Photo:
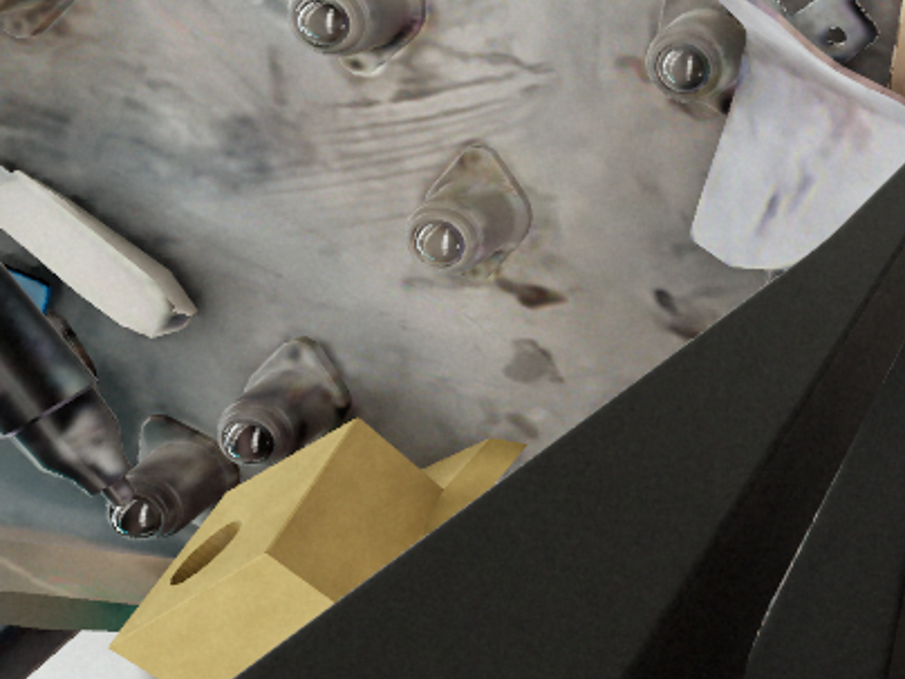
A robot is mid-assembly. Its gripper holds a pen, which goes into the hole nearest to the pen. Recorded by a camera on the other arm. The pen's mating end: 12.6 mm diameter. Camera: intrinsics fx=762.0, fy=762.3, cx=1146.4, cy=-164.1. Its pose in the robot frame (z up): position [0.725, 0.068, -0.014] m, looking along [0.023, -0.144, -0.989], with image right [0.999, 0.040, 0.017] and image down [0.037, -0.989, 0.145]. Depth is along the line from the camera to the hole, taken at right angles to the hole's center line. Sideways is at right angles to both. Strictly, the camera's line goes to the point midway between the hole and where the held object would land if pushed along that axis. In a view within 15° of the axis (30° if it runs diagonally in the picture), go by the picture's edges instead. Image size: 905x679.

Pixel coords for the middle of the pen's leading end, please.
(128, 503)

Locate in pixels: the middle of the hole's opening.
(207, 551)

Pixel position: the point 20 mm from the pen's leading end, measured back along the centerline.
(77, 441)

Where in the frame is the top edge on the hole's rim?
(241, 520)

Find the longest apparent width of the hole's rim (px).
95

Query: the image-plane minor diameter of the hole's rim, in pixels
19

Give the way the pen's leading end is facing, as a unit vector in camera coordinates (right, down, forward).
[0.51, 0.86, 0.10]

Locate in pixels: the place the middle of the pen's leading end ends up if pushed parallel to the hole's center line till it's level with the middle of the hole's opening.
(200, 553)

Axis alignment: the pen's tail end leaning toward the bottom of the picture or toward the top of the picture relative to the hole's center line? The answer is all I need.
up

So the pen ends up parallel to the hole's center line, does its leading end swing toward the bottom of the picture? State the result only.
no

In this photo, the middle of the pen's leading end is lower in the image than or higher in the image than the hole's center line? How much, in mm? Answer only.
1 mm lower

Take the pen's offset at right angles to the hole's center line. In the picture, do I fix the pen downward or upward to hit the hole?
Fix it upward in the picture.

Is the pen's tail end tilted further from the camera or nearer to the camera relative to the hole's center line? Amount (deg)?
13° further

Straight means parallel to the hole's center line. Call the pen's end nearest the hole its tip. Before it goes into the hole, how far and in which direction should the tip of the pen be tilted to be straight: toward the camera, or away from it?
13° away from the camera

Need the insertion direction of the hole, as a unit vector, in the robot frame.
[0.42, -0.89, -0.20]

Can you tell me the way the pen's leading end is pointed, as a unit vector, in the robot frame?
[0.54, -0.84, 0.03]

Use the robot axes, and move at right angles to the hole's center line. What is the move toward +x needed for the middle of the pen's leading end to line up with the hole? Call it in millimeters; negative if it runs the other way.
2

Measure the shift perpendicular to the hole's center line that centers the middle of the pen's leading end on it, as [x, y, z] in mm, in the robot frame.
[2.2, 1.0, 0.3]

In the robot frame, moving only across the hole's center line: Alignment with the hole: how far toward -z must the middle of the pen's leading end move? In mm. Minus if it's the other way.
0

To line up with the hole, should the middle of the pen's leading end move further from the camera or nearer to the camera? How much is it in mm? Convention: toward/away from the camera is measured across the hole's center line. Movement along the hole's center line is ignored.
2 mm nearer
